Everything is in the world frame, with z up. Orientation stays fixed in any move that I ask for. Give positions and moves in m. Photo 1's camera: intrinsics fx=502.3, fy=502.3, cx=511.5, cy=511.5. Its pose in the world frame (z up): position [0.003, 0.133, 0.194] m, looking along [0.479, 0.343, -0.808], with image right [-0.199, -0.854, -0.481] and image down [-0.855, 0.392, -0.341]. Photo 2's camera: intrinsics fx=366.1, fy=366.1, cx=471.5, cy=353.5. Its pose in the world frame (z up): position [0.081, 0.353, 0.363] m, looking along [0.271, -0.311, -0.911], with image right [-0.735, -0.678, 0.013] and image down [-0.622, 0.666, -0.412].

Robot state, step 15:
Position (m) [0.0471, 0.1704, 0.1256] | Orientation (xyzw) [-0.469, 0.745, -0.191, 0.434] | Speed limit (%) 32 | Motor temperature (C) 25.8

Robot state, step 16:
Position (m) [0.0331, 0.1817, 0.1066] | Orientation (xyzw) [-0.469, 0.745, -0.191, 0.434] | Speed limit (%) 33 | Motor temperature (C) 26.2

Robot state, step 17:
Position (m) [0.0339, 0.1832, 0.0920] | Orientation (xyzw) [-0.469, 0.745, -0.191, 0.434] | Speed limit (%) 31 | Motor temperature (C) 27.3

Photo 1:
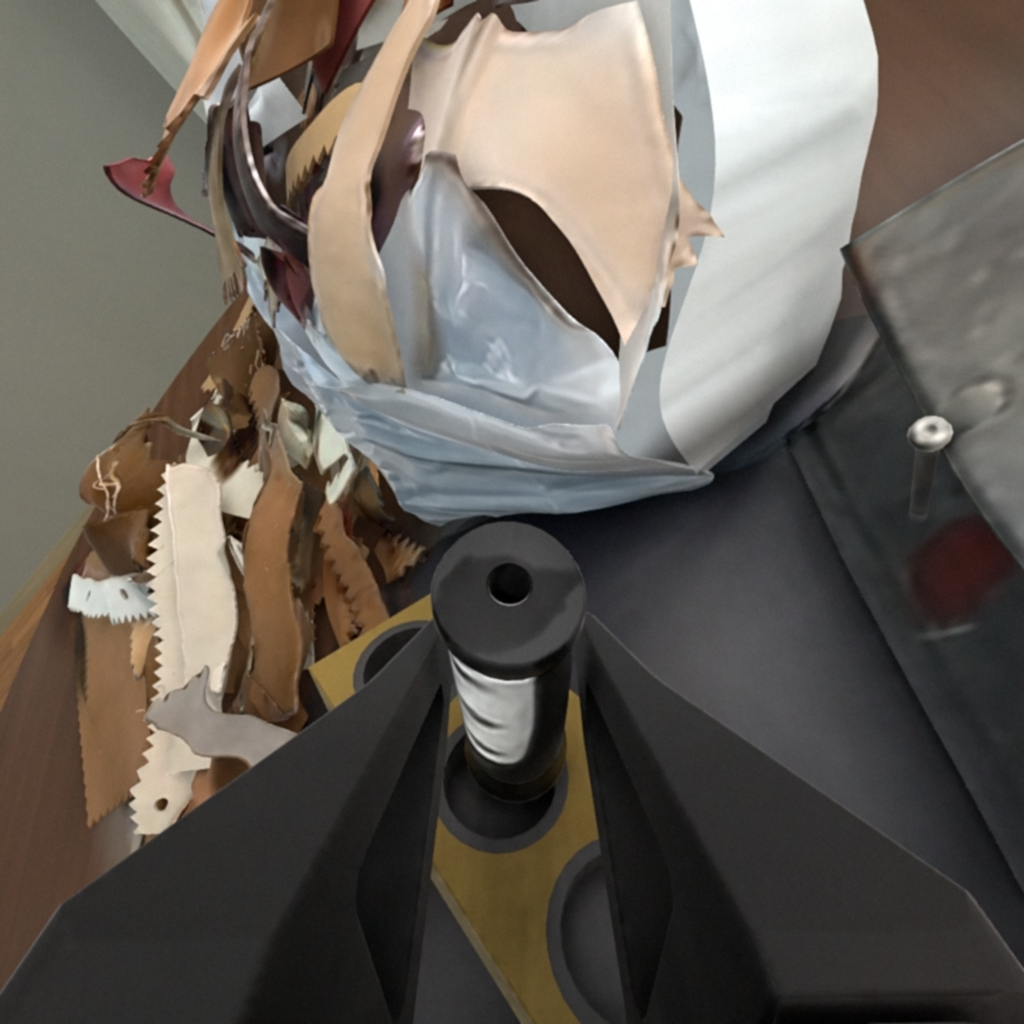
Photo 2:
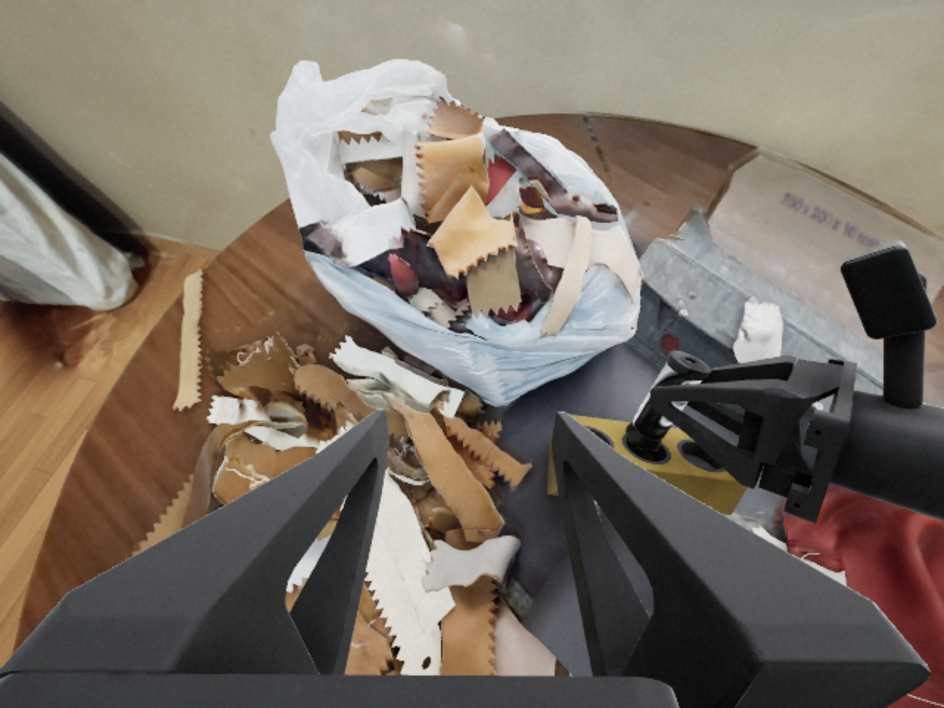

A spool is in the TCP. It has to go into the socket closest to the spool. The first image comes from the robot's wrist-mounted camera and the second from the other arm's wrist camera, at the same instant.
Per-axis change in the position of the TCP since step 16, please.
[0.0008, 0.0015, -0.0146]

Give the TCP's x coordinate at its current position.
0.0339 m

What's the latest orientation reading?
[-0.469, 0.745, -0.191, 0.434]

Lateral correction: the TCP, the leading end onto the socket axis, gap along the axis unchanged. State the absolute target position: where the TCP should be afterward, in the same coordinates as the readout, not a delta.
[0.0290, 0.1869, 0.0966]
